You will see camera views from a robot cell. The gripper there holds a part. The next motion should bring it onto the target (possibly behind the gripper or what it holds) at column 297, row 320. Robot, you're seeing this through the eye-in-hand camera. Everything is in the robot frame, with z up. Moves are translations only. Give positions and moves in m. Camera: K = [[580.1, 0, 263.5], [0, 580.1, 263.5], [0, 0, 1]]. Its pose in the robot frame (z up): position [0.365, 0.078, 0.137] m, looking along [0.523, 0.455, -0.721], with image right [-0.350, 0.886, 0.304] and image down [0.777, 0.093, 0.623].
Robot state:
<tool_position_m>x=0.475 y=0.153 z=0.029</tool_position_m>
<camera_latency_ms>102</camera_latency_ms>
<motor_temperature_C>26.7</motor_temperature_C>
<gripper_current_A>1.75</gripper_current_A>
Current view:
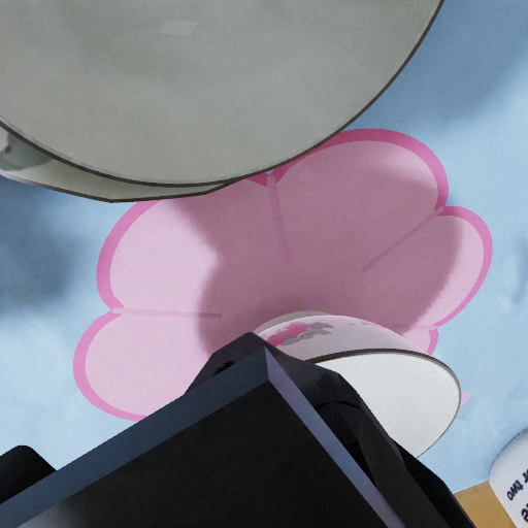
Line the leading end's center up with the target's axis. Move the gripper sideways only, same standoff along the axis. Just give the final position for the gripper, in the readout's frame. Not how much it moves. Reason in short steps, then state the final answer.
Now at x=0.475 y=0.153 z=0.029
Move by x=-0.004 y=0.004 z=0.000
x: 0.475 - 0.004 = 0.471
y: 0.153 + 0.004 = 0.157
z: 0.029 + 0.000 = 0.029
Answer: x=0.471 y=0.157 z=0.029
